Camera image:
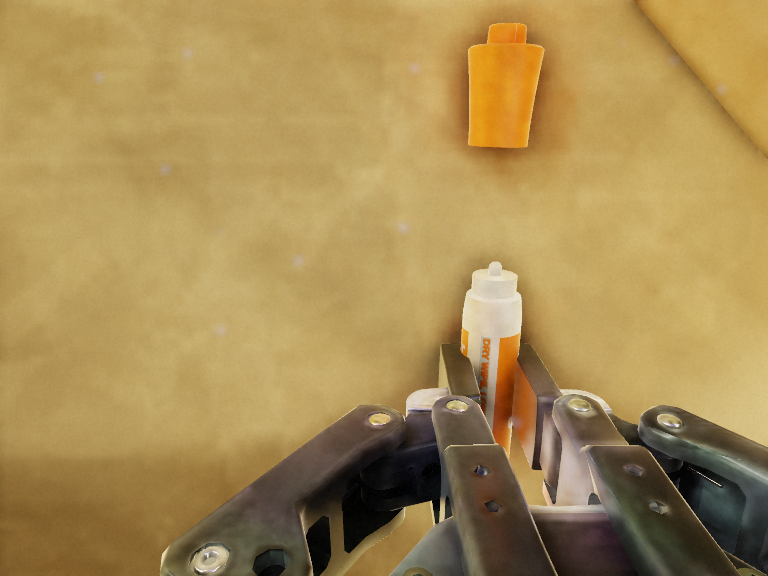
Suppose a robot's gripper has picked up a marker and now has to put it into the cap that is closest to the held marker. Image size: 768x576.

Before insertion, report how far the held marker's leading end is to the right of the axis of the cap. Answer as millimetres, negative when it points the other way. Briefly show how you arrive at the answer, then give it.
Leading end at (495, 261), cap at (497, 145)
Gap along the axis ≈ 32.0 mm
Pushed straight in, it lands at (506, 145)
Its miss has a component of 9.3 px to the right
Scale that way ≈ 3.84 px/mm
Offset = 9.3 / 3.84 = 2.4 mm
Final answer: 2.4

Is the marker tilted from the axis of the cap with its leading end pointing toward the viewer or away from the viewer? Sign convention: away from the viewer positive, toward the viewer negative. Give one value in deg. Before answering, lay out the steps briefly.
Leading end at (495, 261)
30 mm back along its center line: (488, 357)
If it were straight, that would be at (487, 356)
The difference has a component of 0.4 px toward the viewer
At about 1.43 px/mm, that's 0.4 / 1.43 = 0.3 mm
Its tail end leans asin(0.3 / 30) = 1° that way, so its leading end points away from the viewer
Final answer: 1

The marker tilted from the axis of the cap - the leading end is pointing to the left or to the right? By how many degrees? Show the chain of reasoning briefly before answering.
Leading end at (495, 261)
30 mm back along its center line: (488, 357)
If it were straight, that would be at (487, 356)
The difference has a component of 1.9 px to the right
At about 3.37 px/mm, that's 1.9 / 3.37 = 0.6 mm
Its tail end leans asin(0.6 / 30) = 1° that way, so its leading end points to the left
Final answer: left, 1°

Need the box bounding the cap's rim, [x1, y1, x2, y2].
[471, 143, 524, 147]

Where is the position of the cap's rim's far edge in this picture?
(497, 144)

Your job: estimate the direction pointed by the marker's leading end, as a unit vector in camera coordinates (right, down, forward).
[0.01, -0.95, -0.31]
